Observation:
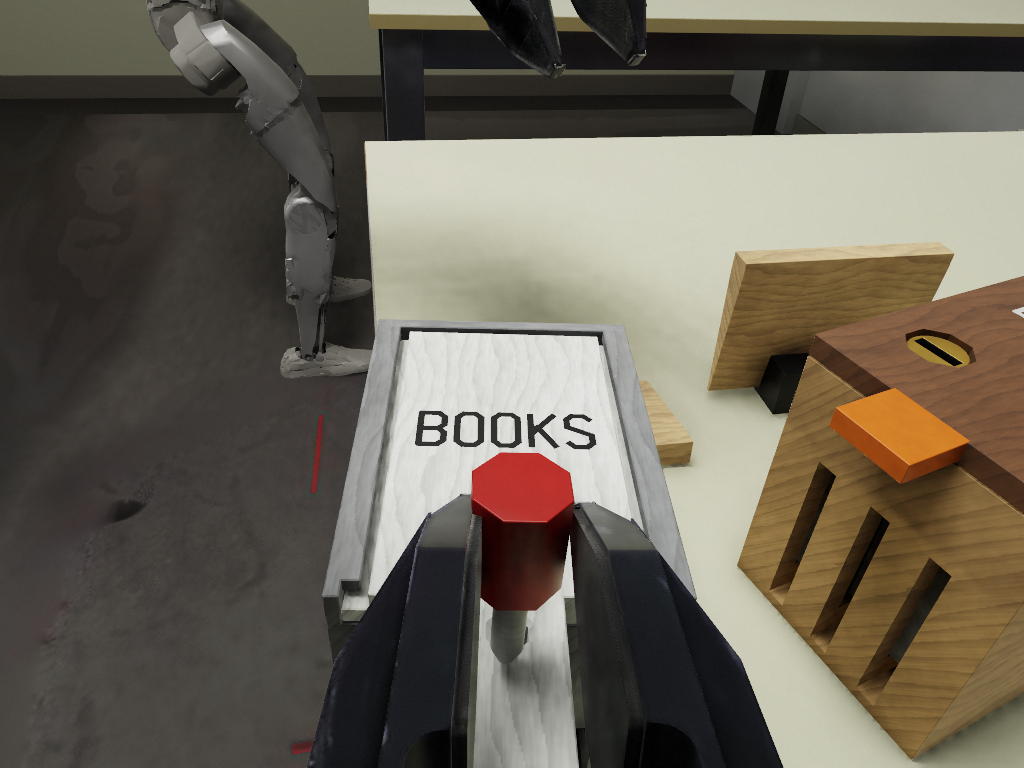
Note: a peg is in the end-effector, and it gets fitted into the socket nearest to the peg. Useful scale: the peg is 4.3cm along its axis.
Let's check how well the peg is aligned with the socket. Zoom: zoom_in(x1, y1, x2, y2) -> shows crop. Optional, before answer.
zoom_in(400, 538, 630, 768)
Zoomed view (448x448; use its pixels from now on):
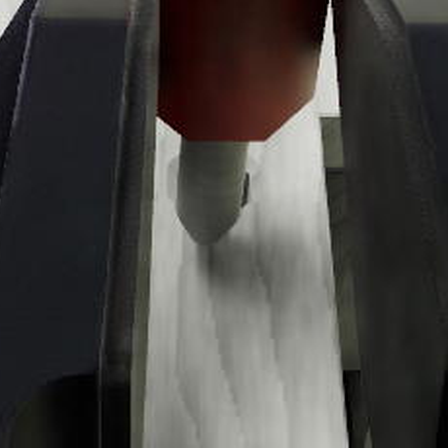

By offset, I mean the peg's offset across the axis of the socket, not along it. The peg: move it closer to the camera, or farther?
Farther

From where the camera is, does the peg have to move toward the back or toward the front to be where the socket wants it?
back

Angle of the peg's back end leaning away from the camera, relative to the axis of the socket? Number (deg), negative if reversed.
1
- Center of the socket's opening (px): (213, 180)
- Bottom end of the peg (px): (205, 232)
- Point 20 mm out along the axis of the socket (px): (223, 46)
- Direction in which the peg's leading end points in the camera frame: [-0.06, 0.81, 0.59]
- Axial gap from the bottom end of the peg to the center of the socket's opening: 2.3 mm
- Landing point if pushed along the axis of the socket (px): (204, 247)
